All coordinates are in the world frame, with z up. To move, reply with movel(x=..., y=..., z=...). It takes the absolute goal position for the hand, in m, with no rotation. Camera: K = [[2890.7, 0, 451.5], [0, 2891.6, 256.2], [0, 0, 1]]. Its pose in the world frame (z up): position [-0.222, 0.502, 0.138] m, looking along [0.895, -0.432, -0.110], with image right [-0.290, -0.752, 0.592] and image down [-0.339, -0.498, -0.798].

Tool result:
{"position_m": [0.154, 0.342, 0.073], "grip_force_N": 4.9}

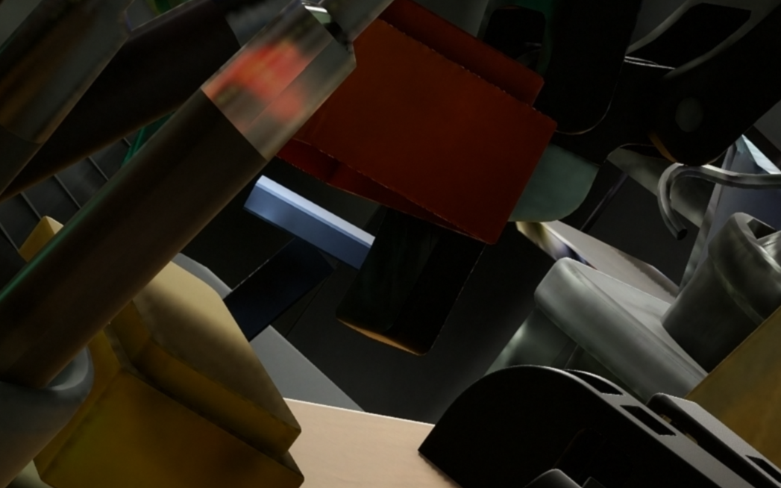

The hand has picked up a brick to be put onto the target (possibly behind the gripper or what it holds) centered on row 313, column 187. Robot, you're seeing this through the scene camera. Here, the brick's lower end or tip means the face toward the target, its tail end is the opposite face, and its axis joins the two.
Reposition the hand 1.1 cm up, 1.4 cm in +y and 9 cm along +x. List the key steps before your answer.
Now at [0.154, 0.342, 0.073]
Move by [0.090, 0.014, 0.011]
x: 0.154 + 0.090 = 0.244
y: 0.342 + 0.014 = 0.356
z: 0.073 + 0.011 = 0.084
So: movel(x=0.244, y=0.356, z=0.084)
